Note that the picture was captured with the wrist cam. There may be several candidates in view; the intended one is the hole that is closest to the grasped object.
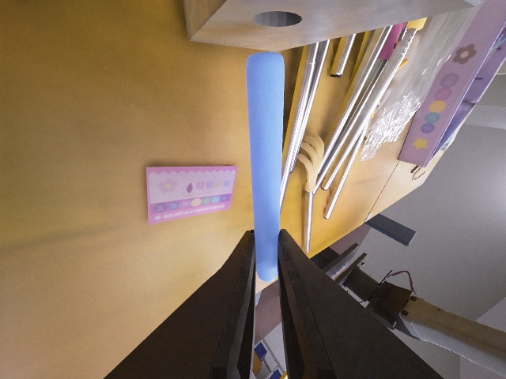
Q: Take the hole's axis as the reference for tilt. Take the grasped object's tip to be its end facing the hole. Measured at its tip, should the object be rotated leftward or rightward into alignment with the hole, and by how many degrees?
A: Rightward, 5°
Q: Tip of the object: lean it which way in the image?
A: Right
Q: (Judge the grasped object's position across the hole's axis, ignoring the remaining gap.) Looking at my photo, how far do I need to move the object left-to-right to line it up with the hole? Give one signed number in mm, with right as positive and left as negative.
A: +3.1 mm
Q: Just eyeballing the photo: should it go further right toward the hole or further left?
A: It should go further right.
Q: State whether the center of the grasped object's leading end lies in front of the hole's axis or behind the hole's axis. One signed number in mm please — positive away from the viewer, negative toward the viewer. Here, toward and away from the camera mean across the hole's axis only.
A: 2.9
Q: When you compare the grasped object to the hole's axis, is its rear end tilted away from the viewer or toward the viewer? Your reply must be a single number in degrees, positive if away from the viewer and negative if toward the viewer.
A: -4
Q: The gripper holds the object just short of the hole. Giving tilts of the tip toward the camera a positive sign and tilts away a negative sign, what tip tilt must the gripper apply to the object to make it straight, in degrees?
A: +4°
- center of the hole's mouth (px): [277, 19]
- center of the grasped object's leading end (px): [264, 56]
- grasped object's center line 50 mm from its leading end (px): [266, 193]
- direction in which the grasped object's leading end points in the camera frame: [-0.05, -0.89, -0.46]
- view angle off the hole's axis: 77°
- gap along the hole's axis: 7.7 mm
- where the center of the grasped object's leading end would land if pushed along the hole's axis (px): [266, 22]
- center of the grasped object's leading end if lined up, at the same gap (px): [274, 55]
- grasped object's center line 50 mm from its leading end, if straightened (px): [257, 189]
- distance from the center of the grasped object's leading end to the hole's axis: 4.2 mm
